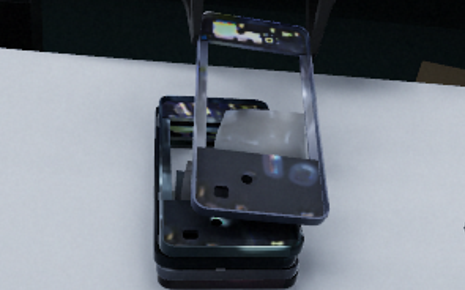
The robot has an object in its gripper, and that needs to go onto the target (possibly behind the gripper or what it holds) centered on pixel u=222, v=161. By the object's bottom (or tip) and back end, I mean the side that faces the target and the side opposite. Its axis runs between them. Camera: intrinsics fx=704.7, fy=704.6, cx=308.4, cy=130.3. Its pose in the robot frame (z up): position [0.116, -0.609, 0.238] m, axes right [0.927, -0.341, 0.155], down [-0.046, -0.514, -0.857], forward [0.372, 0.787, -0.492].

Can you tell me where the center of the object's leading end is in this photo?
[256, 112]
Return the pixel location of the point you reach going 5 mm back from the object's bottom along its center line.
[257, 106]
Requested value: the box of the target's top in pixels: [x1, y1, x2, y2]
[158, 95, 308, 248]
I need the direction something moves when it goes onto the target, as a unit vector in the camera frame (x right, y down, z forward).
[-0.15, 0.86, 0.49]
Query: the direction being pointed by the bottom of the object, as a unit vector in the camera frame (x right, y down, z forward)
[-0.26, 0.66, 0.71]
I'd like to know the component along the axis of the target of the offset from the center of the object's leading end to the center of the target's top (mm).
27.9 mm
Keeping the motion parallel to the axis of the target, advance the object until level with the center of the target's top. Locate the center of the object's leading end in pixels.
[251, 149]
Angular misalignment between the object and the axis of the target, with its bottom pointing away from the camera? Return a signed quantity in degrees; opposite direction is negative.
17
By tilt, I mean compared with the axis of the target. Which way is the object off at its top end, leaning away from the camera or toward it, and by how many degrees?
Toward the camera, 17°
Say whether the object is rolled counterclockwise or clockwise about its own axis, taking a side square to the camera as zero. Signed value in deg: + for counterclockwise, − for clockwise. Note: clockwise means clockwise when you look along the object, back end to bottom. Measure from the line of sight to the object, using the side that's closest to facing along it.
14
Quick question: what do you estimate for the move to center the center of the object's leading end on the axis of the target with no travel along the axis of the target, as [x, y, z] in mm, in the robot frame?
[-21.5, -11.3, 0.0]
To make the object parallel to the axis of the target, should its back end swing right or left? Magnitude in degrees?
Left, 6°
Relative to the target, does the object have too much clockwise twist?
Yes.
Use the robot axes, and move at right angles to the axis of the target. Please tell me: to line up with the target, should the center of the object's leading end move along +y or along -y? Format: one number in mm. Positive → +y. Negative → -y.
-11.3
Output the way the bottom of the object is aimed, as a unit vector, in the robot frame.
[-0.01, 0.31, -0.95]
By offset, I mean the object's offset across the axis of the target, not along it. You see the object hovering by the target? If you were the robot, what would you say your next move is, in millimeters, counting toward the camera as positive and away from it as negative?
+17.7 mm
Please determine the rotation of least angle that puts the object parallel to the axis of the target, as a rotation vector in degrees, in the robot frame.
[-18, -1, 0]
